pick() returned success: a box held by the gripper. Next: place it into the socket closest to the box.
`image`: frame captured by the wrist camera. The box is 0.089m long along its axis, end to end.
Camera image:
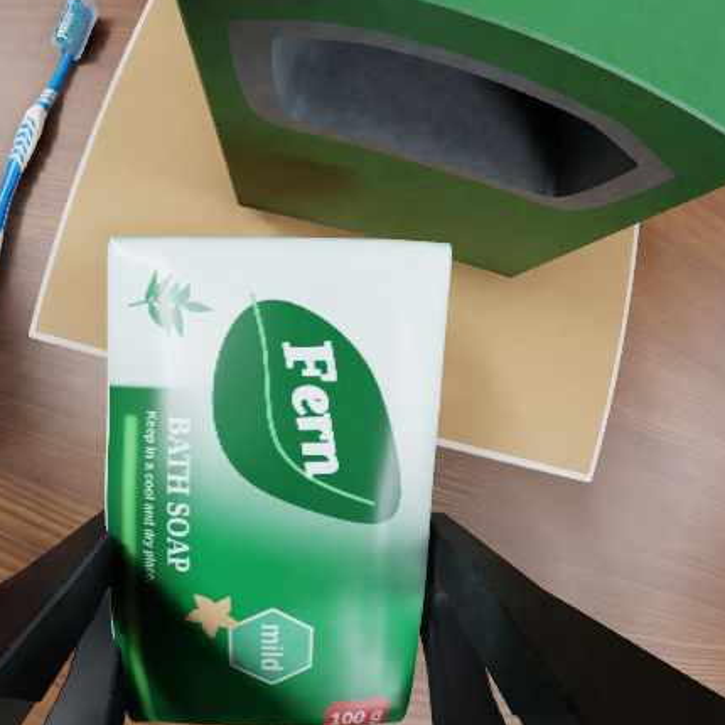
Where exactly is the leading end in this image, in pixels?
(281, 243)

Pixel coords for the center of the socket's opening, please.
(453, 124)

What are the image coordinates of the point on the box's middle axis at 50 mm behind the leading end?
(276, 527)

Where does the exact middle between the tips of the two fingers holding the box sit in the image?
(277, 533)

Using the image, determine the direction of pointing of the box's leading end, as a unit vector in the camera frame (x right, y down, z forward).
[0.02, -1.00, -0.03]

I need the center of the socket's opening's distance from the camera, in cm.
8.6 cm

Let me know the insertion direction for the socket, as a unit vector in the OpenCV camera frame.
[0.24, -0.97, -0.01]

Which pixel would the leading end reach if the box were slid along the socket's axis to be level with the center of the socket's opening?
(309, 136)

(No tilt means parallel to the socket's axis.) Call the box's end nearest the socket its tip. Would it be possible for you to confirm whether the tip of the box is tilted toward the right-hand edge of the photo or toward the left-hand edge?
It is tilted toward the left-hand edge.

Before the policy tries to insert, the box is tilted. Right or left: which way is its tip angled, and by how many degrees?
Left, 13 degrees

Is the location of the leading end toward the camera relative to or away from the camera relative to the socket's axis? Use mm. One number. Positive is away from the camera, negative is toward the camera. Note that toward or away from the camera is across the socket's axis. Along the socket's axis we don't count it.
+17.0

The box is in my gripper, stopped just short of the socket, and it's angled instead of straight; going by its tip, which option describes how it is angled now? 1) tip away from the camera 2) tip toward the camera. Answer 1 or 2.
2
